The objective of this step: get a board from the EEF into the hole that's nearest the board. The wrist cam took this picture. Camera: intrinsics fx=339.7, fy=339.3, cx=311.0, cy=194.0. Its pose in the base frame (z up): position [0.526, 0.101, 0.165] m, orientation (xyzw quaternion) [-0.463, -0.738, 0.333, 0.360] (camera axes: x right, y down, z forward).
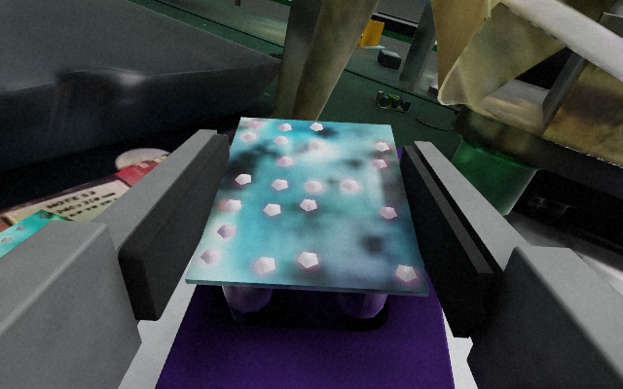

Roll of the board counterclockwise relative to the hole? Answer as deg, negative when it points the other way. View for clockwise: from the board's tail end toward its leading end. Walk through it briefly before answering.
Across its leading end, its midline runs from (242, 227) to (375, 235)
Matched to the hole, that would run from (243, 223) to (375, 239)
So it's rolled about 4° counterclockwise
So: 4

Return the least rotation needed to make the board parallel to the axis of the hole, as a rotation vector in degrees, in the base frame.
[8, 3, -2]

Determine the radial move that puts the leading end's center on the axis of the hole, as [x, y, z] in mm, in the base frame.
[-0.4, 1.6, 0.5]

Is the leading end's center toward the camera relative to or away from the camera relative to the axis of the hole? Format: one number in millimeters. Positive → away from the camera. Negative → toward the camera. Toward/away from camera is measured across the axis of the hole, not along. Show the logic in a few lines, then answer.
Leading end at (309, 231), hole at (316, 238)
Gap along the axis ≈ 3.2 mm
Pushed straight in, it lands at (310, 239)
Its miss has a component of 0.8 px away from the camera
Scale that way ≈ 2.93 px/mm
Offset = 0.8 / 2.93 = 0.3 mm
So: 0.3

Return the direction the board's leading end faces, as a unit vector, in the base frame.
[-0.26, 0.10, -0.96]

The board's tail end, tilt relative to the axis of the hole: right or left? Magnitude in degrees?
8 deg right

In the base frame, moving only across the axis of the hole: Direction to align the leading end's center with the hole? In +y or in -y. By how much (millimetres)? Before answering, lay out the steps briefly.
Move right ≈ 1.7 mm, along [-0.40, 0.85, 0.35]
Move away from the camera ≈ -0.3 mm, along [-0.87, -0.47, 0.15]
y: 1.7 × 0.85 + -0.3 × -0.47 = 1.6 mm
So: 1.6 mm +y

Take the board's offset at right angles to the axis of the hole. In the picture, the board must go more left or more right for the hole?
More right

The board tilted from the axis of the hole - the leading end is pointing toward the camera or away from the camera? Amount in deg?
2 deg away

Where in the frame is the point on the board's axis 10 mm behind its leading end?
(310, 204)

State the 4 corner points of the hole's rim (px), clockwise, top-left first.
(269, 177), (383, 177), (390, 335), (224, 323)

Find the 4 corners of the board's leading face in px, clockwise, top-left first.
(257, 168), (368, 175), (385, 324), (220, 313)

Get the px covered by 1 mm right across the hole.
3.8

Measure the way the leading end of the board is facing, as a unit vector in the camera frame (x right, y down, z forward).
[-0.04, 0.72, 0.70]

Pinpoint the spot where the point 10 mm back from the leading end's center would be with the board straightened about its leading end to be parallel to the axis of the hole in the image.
(304, 204)

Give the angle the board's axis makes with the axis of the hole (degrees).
8
